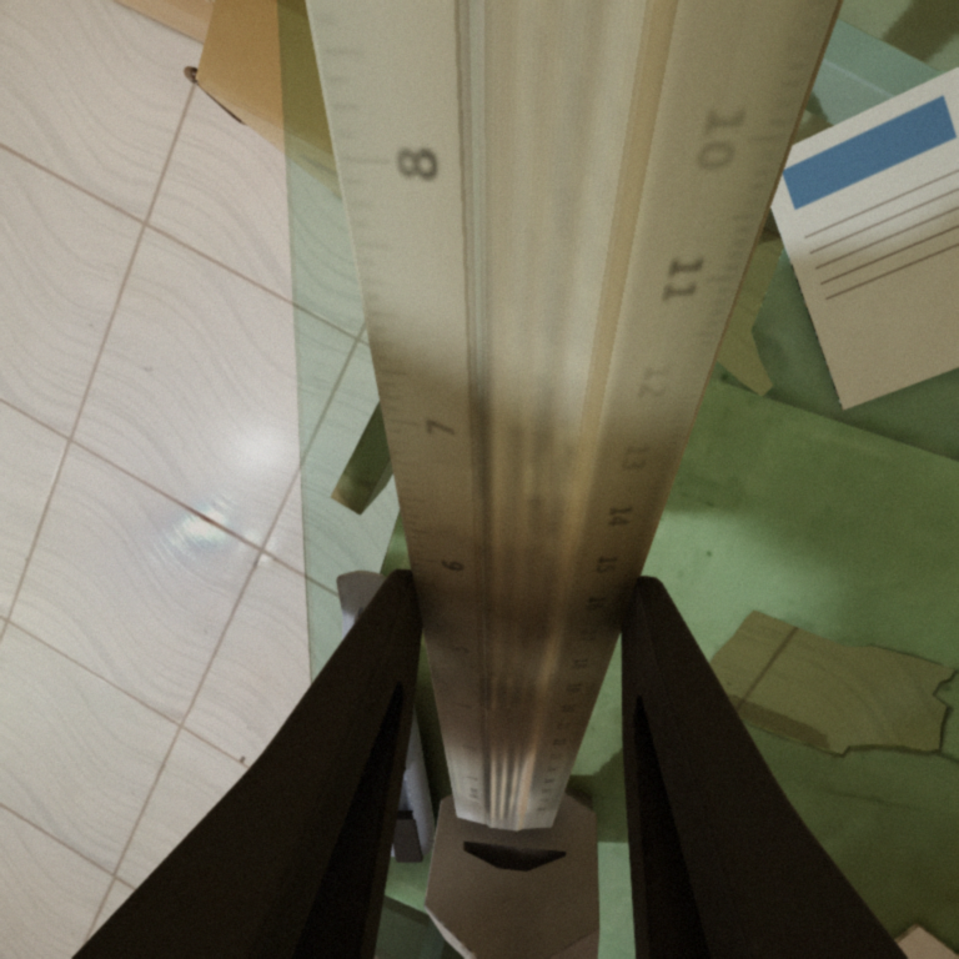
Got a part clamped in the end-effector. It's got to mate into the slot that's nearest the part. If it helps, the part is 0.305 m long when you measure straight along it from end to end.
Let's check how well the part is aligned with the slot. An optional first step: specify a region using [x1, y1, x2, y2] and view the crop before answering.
[280, 579, 660, 959]
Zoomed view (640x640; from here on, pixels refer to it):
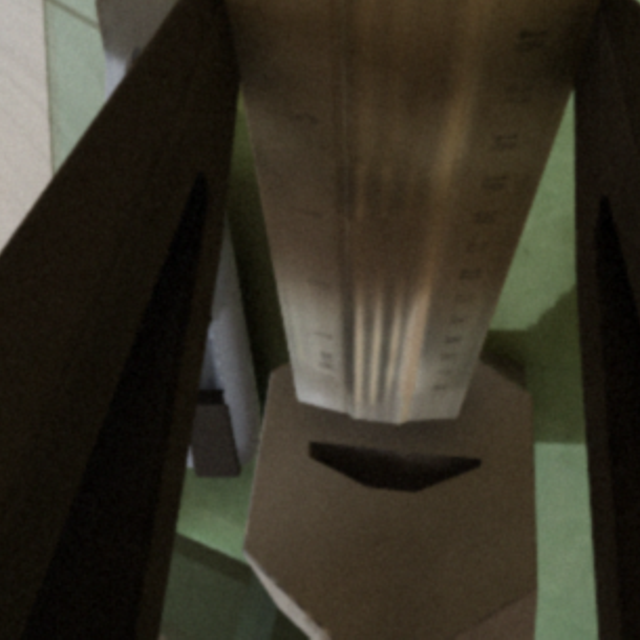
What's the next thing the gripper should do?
Swing the part's back end 4° to the left and 8° away from the viewer, pivoting on its leading end. Move the part 0.55 cm toward the viewer. Then push it straight in.
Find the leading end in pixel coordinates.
(376, 412)
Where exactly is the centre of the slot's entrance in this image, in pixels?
(392, 469)
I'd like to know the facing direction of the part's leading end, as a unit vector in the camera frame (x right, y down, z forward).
[0.02, 0.67, 0.74]
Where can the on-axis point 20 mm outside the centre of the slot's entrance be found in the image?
(384, 435)
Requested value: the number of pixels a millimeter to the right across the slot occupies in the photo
4.9
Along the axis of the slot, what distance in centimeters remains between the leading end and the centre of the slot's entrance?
1.60 cm
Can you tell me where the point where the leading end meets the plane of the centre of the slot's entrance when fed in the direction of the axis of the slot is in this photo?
(383, 440)
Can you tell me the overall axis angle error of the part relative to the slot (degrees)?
9
